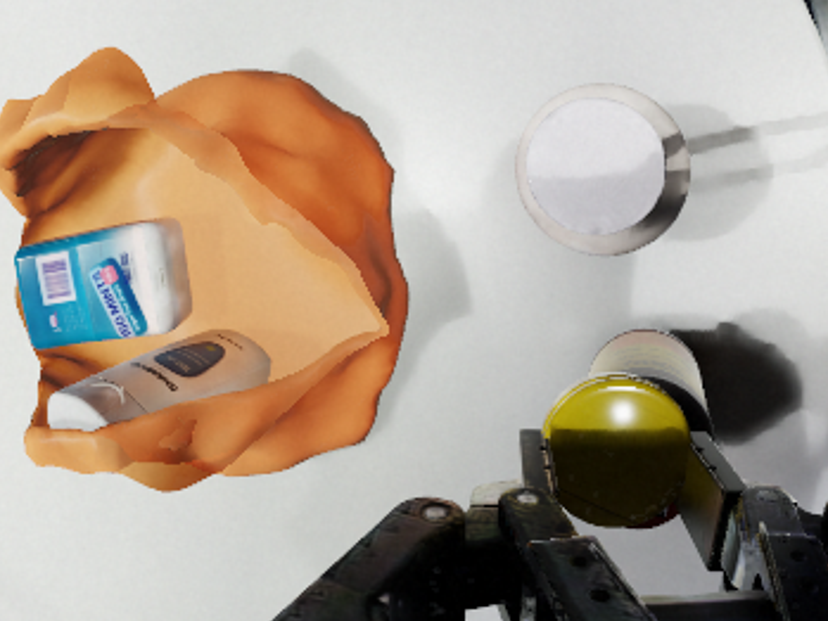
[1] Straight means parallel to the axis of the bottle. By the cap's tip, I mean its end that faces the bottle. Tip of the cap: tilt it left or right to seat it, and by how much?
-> Right by 11°
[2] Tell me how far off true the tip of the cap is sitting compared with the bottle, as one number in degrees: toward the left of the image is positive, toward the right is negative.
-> 11°
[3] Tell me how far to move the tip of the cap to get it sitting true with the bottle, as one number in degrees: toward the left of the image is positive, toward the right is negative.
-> -11°
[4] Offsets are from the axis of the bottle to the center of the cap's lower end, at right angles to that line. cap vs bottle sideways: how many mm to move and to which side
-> 9 mm, right
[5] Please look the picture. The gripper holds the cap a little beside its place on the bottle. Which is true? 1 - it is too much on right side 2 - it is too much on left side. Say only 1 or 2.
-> 2
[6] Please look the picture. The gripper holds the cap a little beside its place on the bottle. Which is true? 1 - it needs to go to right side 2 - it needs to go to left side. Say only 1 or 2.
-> 1
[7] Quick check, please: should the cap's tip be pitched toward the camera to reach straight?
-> Yes
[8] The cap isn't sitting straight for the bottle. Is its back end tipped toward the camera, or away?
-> Toward
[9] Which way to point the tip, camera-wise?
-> Toward the camera.
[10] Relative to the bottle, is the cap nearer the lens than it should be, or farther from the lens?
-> Nearer
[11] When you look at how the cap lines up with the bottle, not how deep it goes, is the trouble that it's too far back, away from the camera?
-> No
